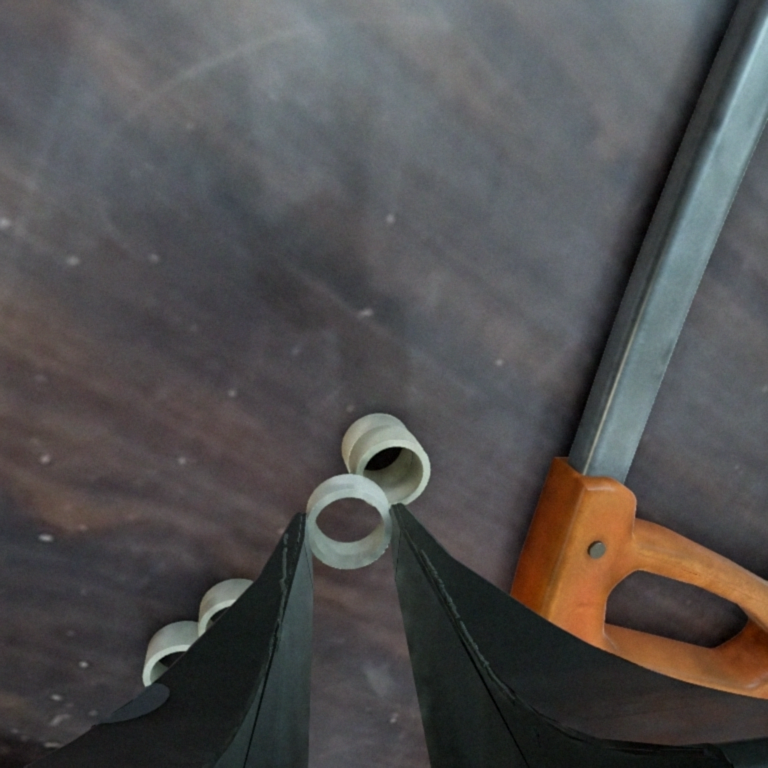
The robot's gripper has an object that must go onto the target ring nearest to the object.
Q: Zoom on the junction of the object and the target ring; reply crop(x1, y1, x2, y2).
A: crop(170, 360, 470, 660)
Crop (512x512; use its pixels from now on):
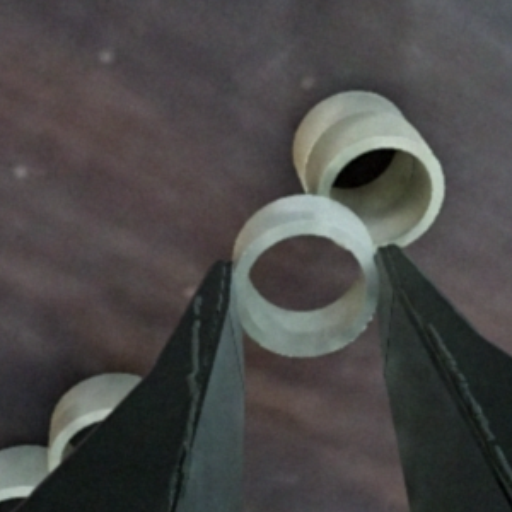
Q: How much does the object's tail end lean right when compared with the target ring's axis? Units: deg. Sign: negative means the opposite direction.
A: -5
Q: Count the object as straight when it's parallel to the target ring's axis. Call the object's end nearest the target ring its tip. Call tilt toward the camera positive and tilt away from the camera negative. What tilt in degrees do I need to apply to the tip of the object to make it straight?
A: +8°
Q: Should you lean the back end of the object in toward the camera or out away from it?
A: away
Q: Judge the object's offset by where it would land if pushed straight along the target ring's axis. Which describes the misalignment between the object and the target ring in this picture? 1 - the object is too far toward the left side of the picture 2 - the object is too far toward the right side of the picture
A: 1
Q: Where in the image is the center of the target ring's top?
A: [381, 196]
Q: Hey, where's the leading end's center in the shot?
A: [303, 260]
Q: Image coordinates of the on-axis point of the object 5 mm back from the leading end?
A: [304, 275]
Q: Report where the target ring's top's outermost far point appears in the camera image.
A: [402, 248]
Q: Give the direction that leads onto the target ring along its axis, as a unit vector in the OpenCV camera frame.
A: [-0.24, -0.32, 0.92]
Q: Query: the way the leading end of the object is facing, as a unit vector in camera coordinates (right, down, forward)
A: [-0.10, -0.23, 0.97]
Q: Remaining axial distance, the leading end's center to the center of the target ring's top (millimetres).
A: 7.3 mm
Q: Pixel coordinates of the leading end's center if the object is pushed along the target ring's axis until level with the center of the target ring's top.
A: [295, 235]
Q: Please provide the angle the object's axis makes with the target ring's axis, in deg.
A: 10 degrees
